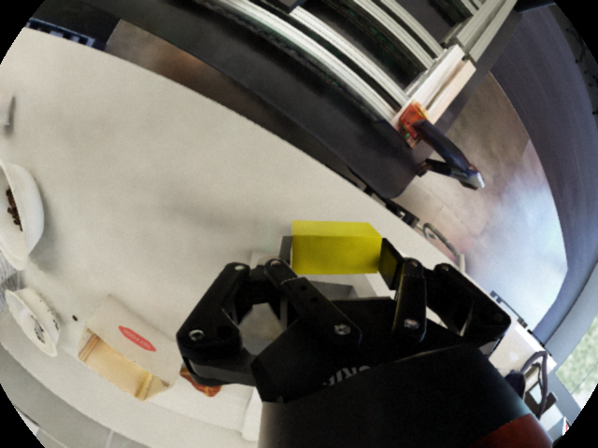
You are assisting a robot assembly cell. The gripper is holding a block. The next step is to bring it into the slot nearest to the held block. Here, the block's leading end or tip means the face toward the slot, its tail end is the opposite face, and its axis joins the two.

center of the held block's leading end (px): (332, 264)
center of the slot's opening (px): (323, 292)
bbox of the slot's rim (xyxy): [283, 276, 364, 307]
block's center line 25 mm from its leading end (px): (336, 233)
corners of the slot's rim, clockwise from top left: (283, 276), (353, 285), (364, 307), (284, 300)
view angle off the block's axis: 61.2 deg
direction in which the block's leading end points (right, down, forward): [-0.04, 0.94, 0.33]
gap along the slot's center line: 26.2 mm
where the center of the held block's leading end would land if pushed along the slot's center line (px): (323, 292)
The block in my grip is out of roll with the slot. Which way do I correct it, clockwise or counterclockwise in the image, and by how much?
Counterclockwise, by 4.0°.
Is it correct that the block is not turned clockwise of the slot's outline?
No
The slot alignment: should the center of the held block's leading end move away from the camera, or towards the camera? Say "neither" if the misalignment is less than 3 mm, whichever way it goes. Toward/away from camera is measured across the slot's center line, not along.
neither
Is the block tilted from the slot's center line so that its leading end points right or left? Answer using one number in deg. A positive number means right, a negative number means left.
10.7
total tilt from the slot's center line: 10.9 deg
